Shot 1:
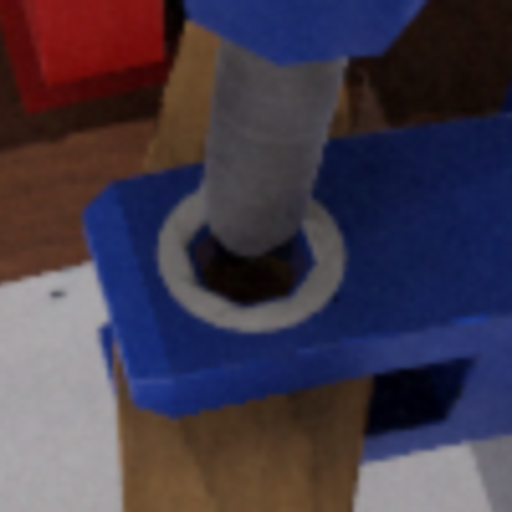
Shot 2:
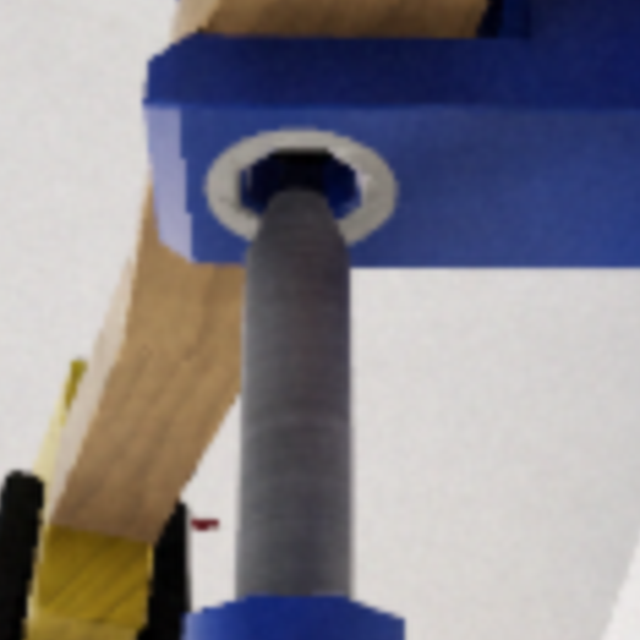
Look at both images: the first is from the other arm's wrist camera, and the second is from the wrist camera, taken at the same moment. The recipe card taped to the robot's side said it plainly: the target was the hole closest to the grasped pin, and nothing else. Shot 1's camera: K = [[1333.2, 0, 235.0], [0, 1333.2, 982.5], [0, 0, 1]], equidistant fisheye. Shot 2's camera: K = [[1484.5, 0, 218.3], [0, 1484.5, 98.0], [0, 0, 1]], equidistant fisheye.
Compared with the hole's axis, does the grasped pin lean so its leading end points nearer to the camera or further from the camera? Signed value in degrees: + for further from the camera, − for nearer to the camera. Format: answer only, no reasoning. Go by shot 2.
-4
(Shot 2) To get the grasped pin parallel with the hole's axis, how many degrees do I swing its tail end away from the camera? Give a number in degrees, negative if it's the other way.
-4
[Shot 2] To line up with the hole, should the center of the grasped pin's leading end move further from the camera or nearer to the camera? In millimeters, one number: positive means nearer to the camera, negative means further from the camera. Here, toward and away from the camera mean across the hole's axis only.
-1
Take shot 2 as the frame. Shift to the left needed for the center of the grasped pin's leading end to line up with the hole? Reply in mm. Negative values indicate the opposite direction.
0
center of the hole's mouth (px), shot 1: (250, 252)
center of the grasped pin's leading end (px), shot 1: (247, 234)
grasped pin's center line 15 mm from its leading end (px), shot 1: (266, 137)
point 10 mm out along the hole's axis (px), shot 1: (258, 186)
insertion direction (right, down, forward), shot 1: [-0.05, -0.01, 1.00]
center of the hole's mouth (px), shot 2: (300, 192)
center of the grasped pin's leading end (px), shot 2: (298, 203)
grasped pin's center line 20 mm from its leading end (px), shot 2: (296, 437)
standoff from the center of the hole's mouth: 2 mm
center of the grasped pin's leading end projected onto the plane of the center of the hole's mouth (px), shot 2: (298, 185)
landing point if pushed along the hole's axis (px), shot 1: (246, 245)
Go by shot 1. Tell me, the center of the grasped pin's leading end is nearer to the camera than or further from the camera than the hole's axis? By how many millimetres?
1 mm further
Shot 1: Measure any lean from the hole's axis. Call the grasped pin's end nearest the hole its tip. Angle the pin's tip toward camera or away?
toward
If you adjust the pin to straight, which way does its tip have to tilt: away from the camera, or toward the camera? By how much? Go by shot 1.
Toward the camera, 3 degrees
